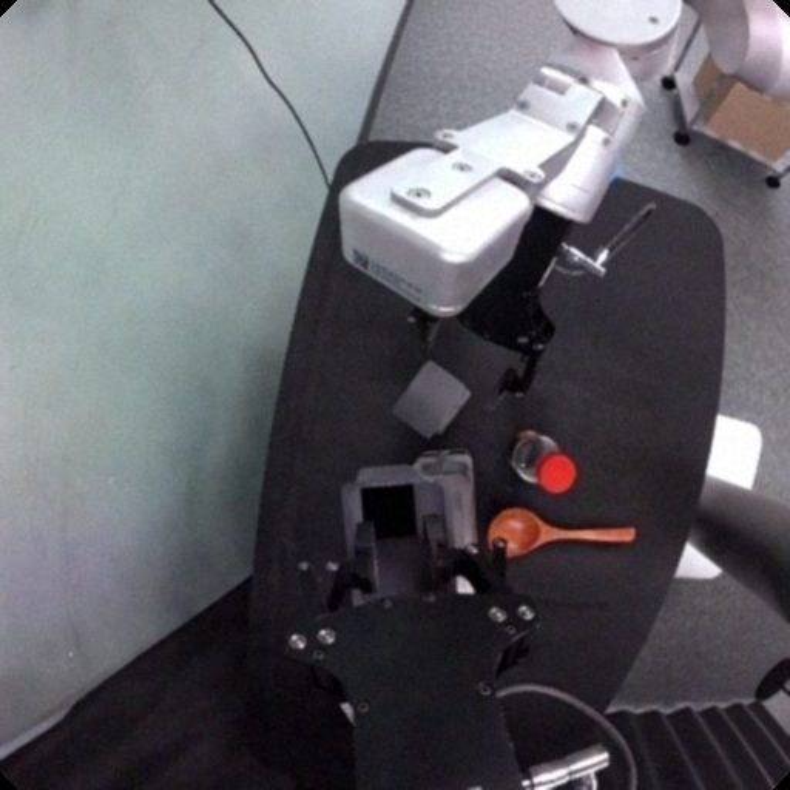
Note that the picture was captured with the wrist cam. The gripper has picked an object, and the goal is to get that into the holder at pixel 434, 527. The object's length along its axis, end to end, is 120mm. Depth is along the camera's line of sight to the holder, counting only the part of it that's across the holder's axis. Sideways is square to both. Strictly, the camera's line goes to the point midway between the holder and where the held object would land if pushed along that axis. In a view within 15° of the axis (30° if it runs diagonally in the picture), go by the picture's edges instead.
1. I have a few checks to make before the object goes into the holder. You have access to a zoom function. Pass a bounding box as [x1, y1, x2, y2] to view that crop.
[230, 380, 510, 660]
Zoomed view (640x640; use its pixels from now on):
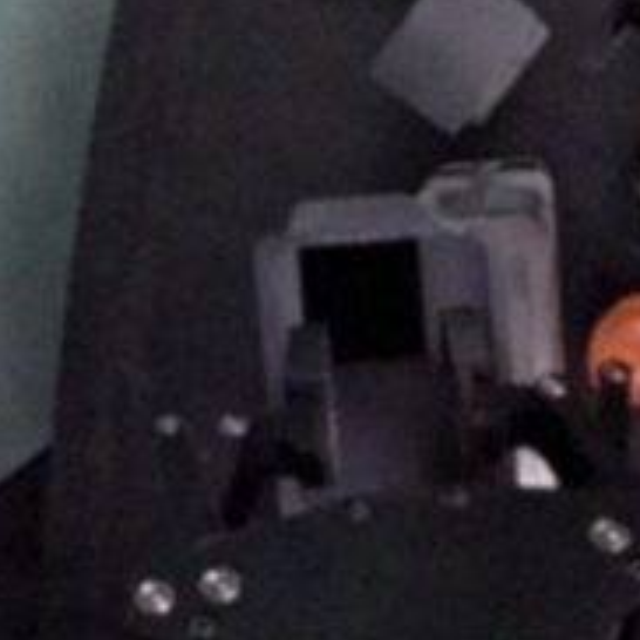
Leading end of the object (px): (360, 281)
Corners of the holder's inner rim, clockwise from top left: (396, 257), (526, 250), (535, 414), (409, 418)
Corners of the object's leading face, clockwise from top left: (290, 201), (417, 191), (429, 356), (304, 367)
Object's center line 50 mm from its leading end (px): (369, 310)
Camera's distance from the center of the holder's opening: 30.9 cm
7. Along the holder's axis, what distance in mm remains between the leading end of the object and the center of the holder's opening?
Can't tell exactly at this size: roughly 0 to 23 mm. A closer look would help.
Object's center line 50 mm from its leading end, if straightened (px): (323, 323)
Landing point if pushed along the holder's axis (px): (368, 272)
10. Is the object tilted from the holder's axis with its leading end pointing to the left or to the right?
Left
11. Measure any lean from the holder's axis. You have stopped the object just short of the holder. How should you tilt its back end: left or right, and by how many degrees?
Left, 11°
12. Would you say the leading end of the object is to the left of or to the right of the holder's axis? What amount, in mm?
Left, 42 mm
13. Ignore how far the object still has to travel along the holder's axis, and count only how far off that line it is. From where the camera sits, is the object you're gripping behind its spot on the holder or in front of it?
In front
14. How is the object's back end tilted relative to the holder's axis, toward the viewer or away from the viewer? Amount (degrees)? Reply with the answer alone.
Toward, 11°
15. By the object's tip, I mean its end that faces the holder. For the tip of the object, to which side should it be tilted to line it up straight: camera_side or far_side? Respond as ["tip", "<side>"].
["tip", "camera_side"]
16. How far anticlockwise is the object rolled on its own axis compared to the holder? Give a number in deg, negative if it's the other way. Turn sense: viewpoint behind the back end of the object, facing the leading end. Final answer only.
0
